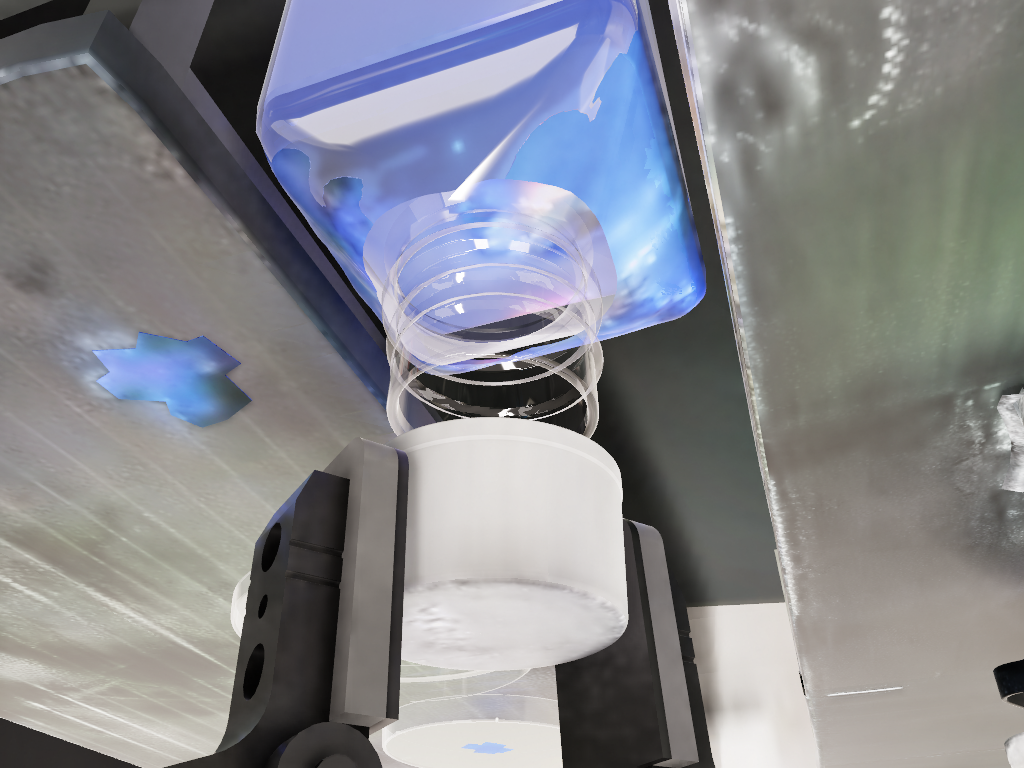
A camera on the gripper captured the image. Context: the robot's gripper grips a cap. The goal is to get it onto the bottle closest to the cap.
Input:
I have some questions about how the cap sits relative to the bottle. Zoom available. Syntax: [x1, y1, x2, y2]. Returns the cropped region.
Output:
[360, 250, 830, 720]
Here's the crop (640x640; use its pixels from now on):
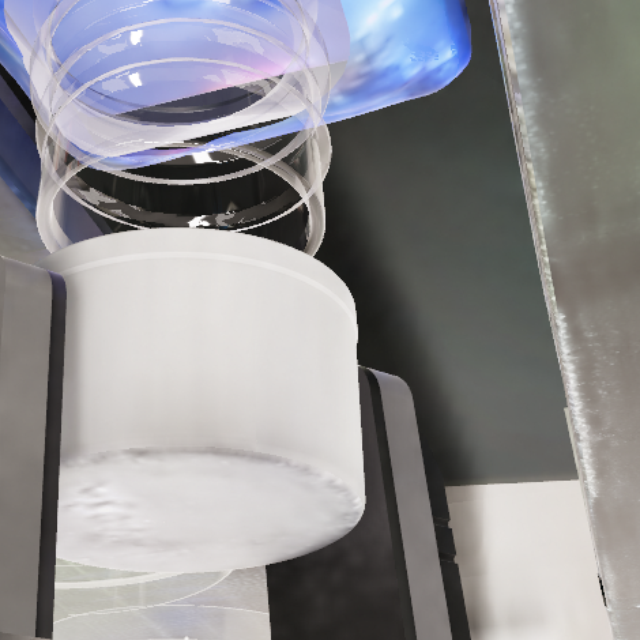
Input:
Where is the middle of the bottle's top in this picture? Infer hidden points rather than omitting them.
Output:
(180, 233)
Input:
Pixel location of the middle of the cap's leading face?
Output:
(178, 321)
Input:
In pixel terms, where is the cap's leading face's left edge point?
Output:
(1, 320)
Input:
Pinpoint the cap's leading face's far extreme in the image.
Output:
(178, 396)
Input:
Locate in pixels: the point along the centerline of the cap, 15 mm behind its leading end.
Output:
(177, 443)
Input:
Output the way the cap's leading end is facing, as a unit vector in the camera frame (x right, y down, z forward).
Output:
[-0.01, -0.82, 0.57]
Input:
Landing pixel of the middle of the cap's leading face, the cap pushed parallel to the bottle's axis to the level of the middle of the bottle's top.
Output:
(178, 261)
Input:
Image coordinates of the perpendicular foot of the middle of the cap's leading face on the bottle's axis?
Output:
(180, 294)
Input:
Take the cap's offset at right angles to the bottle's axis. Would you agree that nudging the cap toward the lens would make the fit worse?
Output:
No
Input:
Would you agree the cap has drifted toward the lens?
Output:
No
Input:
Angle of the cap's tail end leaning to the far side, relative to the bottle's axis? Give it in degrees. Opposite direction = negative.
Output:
1.8
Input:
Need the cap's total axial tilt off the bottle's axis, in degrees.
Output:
1.8
